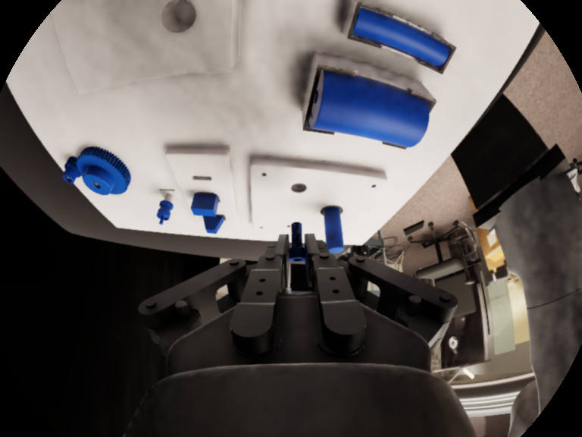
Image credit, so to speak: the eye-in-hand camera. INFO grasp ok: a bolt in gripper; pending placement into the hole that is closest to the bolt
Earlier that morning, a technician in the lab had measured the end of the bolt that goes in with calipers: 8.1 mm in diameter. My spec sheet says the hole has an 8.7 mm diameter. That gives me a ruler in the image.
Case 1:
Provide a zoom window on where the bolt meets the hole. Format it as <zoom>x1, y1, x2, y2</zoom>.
<zoom>250, 160, 360, 270</zoom>
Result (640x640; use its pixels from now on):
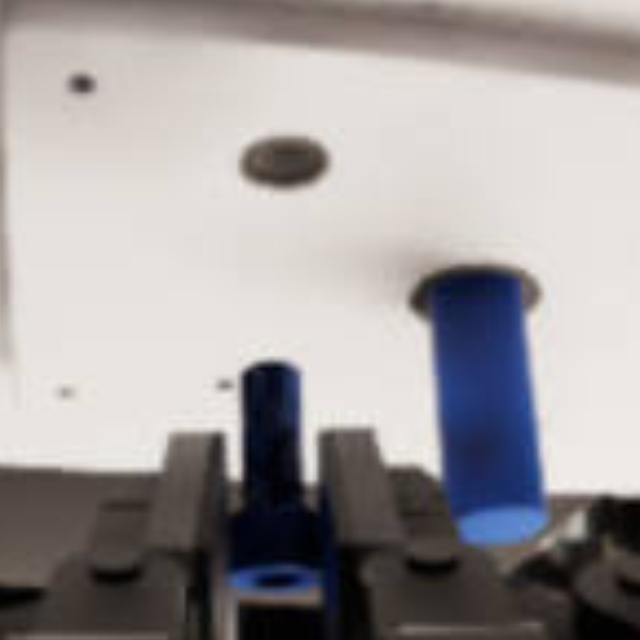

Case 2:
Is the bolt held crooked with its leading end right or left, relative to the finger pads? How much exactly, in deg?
0°

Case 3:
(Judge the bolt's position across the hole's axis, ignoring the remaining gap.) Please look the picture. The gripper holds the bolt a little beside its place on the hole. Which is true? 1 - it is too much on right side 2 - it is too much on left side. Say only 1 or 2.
2

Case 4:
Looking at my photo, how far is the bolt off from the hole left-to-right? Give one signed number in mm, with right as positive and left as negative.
-2 mm

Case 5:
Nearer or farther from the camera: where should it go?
nearer
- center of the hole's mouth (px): [285, 163]
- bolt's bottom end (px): [270, 372]
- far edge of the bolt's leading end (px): [270, 384]
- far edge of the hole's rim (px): [285, 182]
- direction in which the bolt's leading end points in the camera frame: [-0.01, -0.90, 0.44]
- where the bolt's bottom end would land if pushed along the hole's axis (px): [268, 189]
